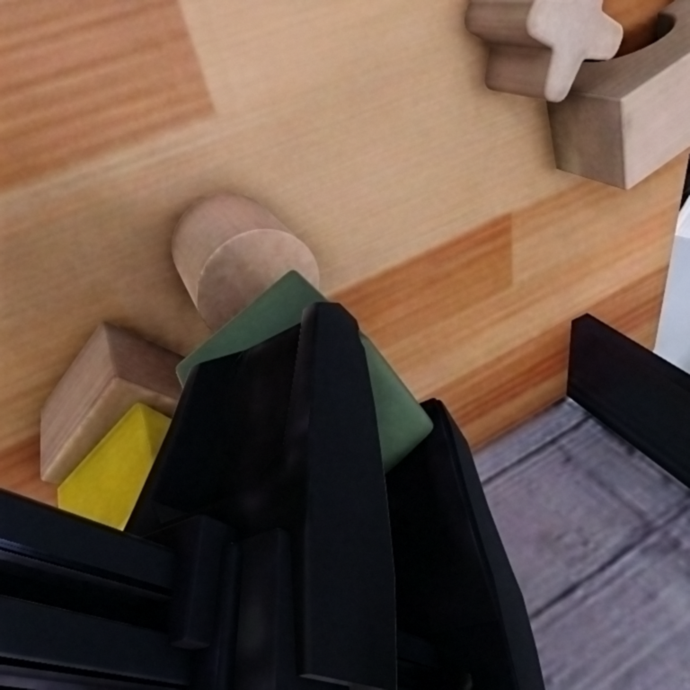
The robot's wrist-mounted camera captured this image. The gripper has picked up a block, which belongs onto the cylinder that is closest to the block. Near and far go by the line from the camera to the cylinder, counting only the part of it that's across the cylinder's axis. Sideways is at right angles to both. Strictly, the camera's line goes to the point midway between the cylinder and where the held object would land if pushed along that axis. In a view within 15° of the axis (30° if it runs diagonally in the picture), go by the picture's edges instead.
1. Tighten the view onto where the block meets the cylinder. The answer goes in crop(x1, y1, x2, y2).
crop(90, 140, 470, 520)
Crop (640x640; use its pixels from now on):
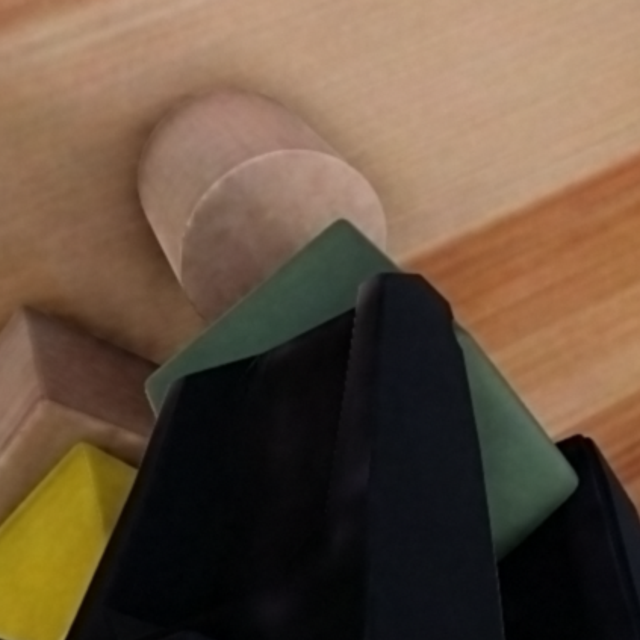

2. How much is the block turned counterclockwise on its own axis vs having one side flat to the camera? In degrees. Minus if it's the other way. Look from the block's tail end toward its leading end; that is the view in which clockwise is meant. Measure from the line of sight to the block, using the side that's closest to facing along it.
+8

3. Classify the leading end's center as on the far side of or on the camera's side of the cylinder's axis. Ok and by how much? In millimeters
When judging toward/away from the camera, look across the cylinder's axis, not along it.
1.5 mm to the far side

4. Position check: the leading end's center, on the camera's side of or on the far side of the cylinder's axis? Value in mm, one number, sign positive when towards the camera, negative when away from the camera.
-1.5

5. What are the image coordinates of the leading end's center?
x=312, y=369

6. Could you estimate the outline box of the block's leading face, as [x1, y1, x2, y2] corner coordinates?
[137, 209, 460, 507]

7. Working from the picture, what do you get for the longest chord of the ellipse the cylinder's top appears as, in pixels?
217

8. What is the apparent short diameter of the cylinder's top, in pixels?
189

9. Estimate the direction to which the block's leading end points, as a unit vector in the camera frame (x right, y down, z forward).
[-0.43, -0.47, 0.77]

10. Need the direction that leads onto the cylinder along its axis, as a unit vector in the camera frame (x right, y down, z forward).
[-0.44, -0.48, 0.76]

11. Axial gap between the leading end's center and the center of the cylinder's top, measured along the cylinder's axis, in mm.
21.2 mm

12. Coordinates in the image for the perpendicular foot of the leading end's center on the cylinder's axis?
x=349, y=330

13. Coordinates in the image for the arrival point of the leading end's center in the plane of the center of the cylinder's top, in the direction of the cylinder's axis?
x=258, y=289
